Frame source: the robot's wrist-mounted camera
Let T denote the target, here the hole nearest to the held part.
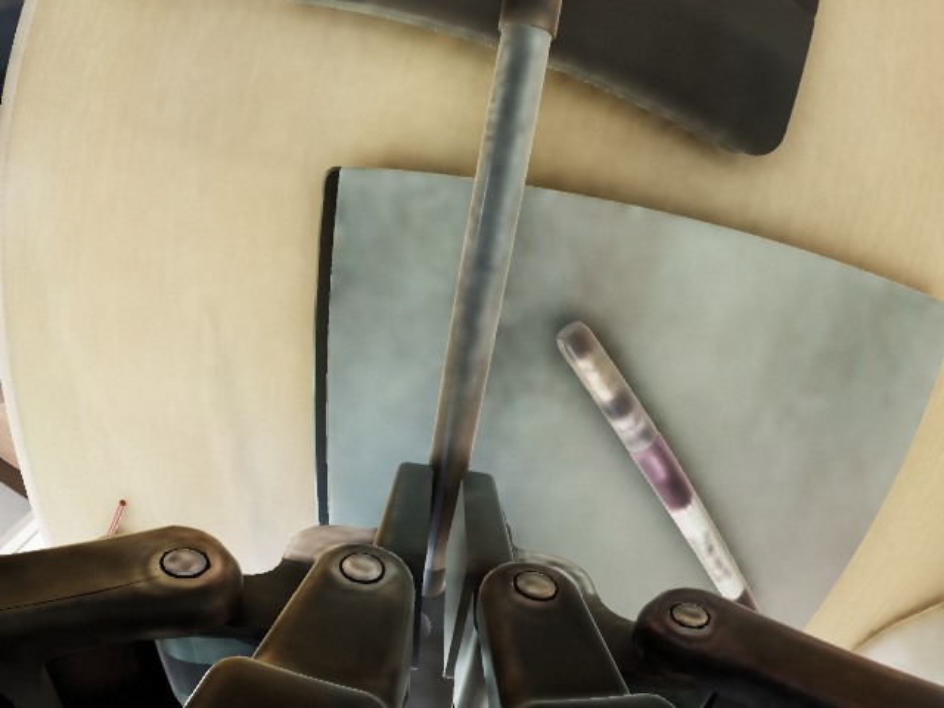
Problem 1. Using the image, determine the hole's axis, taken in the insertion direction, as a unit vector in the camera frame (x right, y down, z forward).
[-0.03, 0.81, 0.58]
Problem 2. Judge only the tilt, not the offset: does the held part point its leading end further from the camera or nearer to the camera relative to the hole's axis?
Nearer
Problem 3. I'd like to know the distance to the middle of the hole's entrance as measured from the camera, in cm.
13.2 cm
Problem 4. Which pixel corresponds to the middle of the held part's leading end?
(427, 586)
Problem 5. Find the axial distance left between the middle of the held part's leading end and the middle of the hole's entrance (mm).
19
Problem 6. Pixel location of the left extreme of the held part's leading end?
(410, 587)
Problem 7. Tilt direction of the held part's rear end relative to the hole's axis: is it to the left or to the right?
Right
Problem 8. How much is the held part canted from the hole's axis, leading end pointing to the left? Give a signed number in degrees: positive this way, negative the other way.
11
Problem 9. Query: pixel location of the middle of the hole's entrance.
(410, 626)
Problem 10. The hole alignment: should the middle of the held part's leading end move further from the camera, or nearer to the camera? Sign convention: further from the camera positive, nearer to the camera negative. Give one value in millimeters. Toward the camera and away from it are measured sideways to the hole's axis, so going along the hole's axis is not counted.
-2
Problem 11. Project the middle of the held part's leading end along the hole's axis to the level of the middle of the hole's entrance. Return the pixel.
(430, 616)
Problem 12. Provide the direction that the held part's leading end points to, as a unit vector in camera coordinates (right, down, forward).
[-0.17, 0.92, 0.35]
